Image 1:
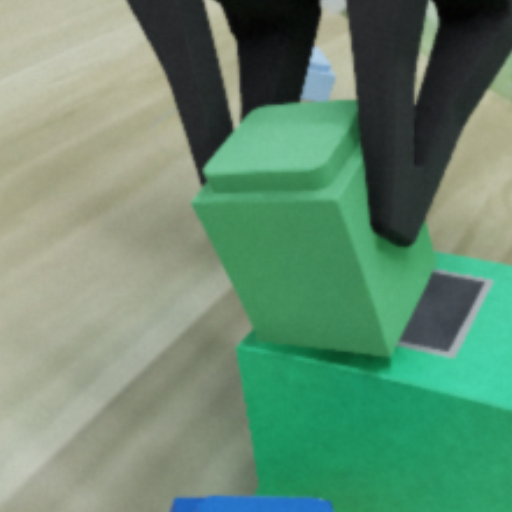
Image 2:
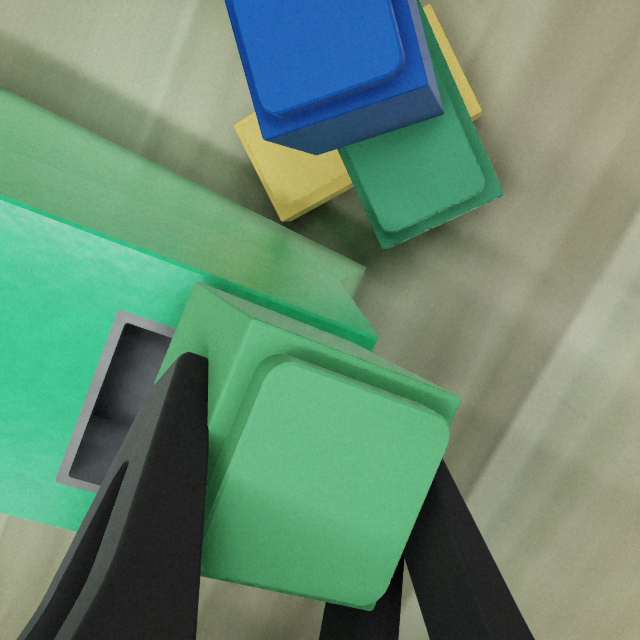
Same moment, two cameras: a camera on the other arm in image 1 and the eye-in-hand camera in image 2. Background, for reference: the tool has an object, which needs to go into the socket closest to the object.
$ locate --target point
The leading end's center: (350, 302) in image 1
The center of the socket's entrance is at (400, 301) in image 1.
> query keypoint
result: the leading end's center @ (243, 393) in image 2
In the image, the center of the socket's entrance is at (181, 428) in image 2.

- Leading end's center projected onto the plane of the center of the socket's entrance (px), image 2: (242, 382)
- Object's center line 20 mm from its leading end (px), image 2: (275, 429)
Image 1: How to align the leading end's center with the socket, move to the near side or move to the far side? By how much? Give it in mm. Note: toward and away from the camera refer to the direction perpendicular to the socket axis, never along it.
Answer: 9 mm to the far side
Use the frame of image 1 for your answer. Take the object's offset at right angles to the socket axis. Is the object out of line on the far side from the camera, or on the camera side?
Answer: On the camera side, 9 mm.
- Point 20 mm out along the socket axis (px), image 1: (395, 222)
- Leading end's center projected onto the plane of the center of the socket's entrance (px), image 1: (351, 322)
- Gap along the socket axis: 5 mm
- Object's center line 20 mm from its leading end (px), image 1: (322, 229)
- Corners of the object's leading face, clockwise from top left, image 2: (195, 280), (351, 341), (287, 495), (125, 451)
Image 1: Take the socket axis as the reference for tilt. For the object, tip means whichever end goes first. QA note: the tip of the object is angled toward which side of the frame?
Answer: Right
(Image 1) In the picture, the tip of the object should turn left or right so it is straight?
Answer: left
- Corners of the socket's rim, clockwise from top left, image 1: (359, 260), (485, 282), (448, 352), (308, 323)
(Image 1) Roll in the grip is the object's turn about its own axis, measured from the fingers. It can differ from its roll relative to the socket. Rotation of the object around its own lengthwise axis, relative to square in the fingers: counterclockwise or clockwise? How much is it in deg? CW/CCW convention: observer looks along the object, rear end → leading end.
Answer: 0°
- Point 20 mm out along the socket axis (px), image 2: (176, 487)
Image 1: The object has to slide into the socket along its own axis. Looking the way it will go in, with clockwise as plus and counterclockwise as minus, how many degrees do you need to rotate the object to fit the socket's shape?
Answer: -2°
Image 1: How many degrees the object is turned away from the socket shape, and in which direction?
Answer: 2° clockwise
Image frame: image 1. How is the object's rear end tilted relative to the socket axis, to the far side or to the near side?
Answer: Near side
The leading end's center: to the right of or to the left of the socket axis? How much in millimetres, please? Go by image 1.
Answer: 11 mm left
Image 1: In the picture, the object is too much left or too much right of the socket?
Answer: Too much left
